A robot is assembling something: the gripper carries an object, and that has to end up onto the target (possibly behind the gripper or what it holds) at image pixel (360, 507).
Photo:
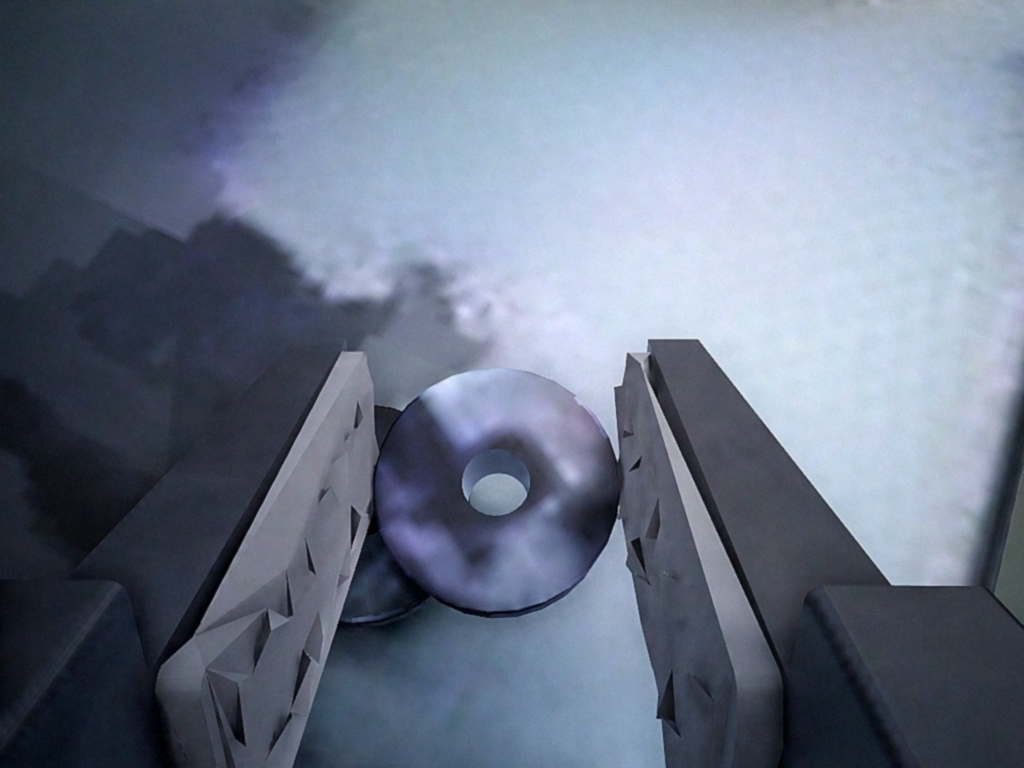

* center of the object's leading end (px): (498, 502)
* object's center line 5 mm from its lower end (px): (497, 491)
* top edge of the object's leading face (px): (499, 398)
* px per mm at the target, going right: 10.2
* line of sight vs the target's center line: 12.2°
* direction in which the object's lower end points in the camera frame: [0.01, 0.35, 0.94]
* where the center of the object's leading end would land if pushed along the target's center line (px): (496, 507)
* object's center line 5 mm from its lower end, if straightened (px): (503, 491)
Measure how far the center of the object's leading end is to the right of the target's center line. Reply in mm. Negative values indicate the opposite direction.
14
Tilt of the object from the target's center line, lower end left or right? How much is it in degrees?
right, 7.2°
